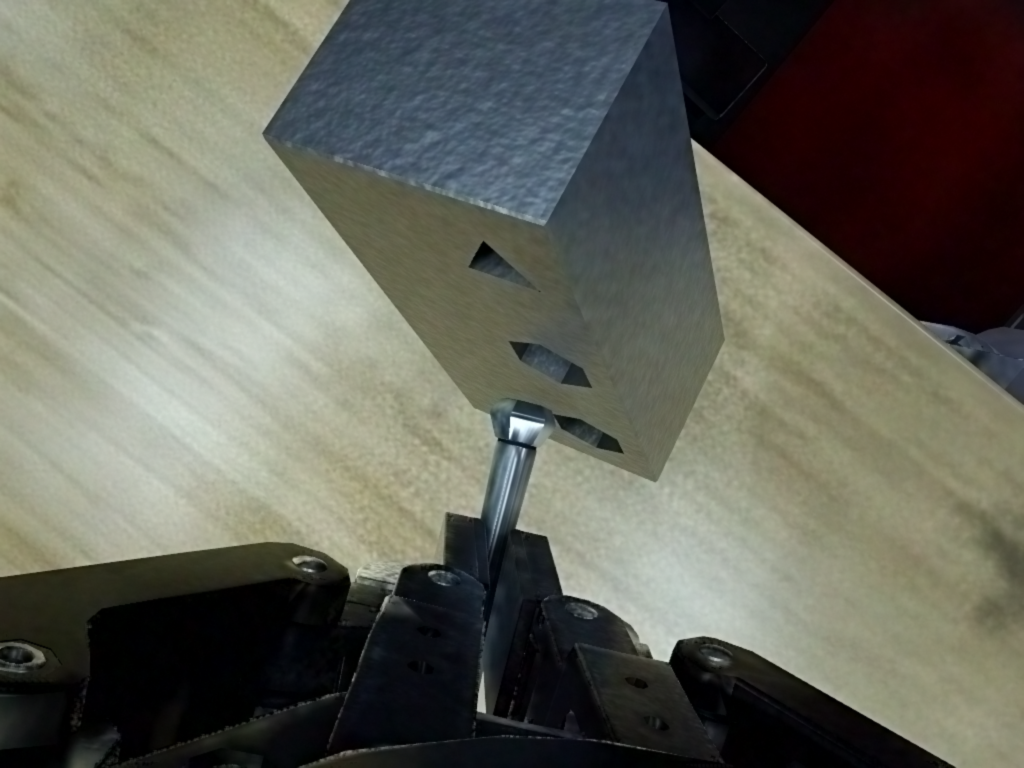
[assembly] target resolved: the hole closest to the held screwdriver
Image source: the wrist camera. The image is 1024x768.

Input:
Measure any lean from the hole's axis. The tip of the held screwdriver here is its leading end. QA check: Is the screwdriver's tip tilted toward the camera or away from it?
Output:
The tip is tilted 10.5° toward the camera.
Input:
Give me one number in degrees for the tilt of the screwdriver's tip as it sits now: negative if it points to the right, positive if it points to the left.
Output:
+14.3°
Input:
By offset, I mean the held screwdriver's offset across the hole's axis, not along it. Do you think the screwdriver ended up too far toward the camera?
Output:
No
